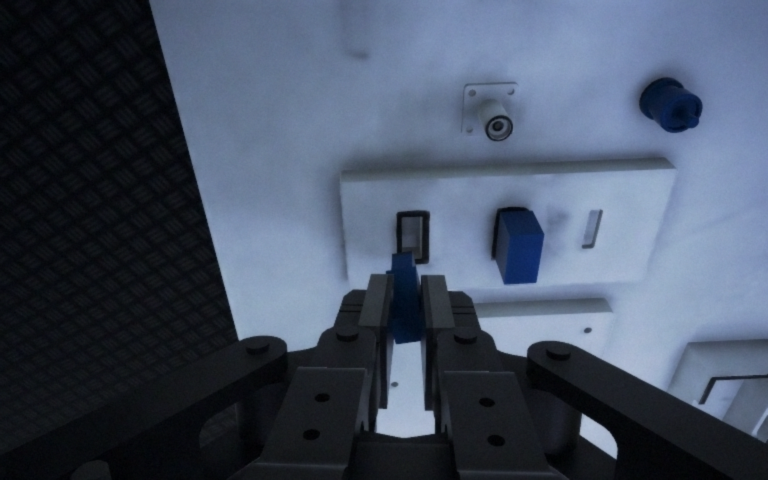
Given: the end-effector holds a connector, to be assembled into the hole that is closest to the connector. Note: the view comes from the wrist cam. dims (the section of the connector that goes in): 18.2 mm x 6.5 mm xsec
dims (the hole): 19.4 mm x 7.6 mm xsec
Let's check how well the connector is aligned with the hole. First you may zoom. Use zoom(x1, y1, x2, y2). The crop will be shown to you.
zoom(310, 160, 500, 350)
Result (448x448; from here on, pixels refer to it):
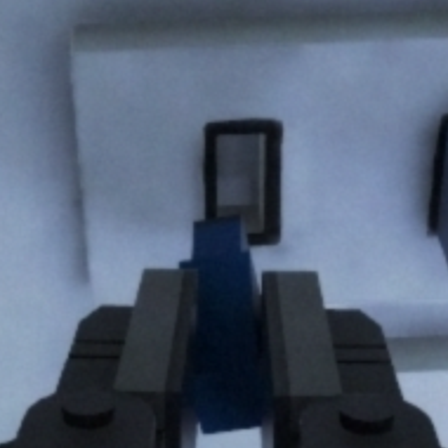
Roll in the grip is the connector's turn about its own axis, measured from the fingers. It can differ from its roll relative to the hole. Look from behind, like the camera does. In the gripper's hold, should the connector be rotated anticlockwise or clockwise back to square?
It should be rotated clockwise by 12 degrees.
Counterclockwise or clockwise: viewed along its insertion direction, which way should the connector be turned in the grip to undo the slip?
It should be turned clockwise in the grip.
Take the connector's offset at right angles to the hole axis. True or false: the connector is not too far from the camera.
True
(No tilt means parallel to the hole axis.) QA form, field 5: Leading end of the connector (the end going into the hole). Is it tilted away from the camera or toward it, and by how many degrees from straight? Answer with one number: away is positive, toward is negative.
2°
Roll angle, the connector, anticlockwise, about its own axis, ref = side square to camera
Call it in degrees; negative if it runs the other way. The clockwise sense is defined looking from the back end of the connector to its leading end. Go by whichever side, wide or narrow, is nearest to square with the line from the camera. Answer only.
12
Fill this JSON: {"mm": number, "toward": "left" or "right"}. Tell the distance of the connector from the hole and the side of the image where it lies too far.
{"mm": 3, "toward": "left"}
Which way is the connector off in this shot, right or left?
It's off to the left.
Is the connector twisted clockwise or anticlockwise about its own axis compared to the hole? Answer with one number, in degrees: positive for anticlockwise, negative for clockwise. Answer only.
11
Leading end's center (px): (230,270)
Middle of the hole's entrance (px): (240,187)
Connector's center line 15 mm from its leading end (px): (230,342)
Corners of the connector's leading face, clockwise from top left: (193,221), (241,213), (266,317), (221,324)
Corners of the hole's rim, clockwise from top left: (215,135), (266,133), (264,235), (216,237)
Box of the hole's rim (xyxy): [215, 133, 266, 237]
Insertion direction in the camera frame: [-0.03, -0.57, 0.82]
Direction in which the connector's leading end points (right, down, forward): [0.04, -0.56, 0.83]
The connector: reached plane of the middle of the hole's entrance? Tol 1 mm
No
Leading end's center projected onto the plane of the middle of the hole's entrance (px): (219,172)
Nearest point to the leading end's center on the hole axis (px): (254,286)
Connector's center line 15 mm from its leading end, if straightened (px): (239,344)
